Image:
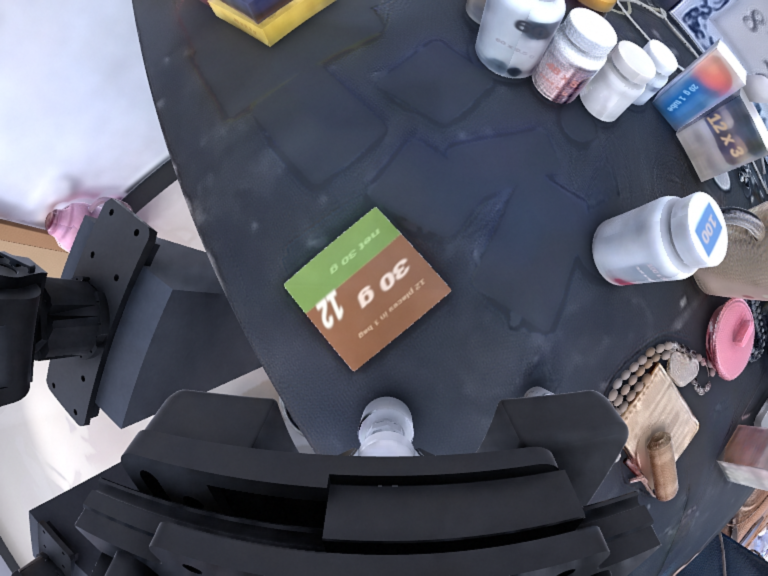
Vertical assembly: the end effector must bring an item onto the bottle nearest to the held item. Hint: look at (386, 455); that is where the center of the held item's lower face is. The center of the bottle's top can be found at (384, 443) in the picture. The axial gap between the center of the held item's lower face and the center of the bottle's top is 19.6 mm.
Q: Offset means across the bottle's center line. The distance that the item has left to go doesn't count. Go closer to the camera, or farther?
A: Farther.
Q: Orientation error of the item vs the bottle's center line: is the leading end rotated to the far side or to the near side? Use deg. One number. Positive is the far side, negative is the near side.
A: -1.6
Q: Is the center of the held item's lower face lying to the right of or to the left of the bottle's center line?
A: right
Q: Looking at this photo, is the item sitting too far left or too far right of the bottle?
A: It's sitting too far right.
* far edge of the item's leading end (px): (385, 479)
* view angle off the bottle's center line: 22.9°
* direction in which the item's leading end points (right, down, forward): [0.01, 0.03, 1.00]
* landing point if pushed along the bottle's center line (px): (387, 440)
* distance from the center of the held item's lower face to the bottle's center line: 2.4 mm
